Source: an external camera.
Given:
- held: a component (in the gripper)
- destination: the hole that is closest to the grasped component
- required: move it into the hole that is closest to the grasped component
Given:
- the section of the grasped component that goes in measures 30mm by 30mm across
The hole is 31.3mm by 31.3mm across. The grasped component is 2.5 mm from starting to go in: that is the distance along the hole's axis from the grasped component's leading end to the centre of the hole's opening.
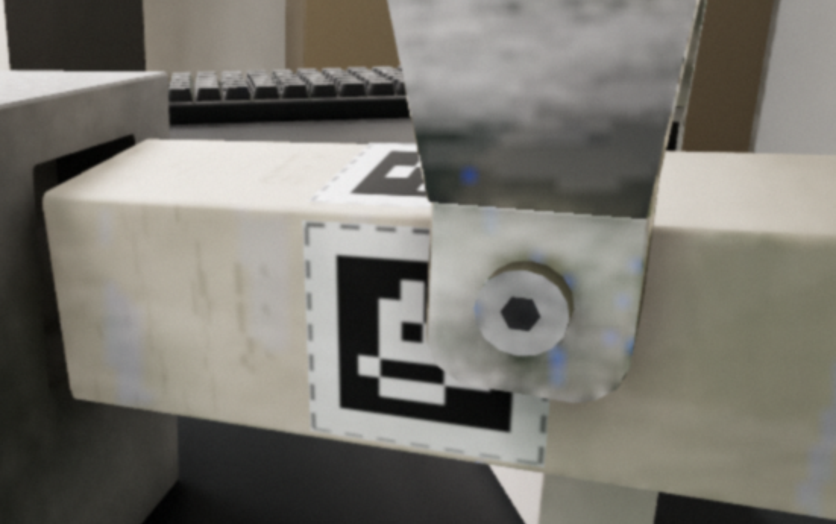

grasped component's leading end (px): (109, 262)
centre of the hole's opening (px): (94, 254)
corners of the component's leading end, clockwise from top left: (37, 193), (145, 137), (163, 315), (69, 400)
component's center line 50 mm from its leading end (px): (455, 292)
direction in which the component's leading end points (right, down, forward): [-0.90, -0.10, 0.42]
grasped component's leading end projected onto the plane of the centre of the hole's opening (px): (93, 261)
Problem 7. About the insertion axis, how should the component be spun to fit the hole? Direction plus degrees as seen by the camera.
CW 6°
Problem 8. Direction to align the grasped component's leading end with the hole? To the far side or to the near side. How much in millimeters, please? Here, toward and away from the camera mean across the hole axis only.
near side, 0.1 mm
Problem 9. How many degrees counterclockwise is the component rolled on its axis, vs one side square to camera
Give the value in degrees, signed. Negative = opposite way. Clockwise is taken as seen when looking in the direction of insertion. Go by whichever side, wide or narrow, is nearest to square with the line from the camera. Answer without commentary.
+23
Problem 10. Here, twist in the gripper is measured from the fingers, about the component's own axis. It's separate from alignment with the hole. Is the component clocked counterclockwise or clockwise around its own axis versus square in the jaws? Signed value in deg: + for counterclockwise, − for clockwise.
+6
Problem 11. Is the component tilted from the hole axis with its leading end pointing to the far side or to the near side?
far side
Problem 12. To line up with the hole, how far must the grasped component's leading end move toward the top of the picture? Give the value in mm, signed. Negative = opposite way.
+1.1
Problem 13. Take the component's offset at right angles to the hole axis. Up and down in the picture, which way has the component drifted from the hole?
Down
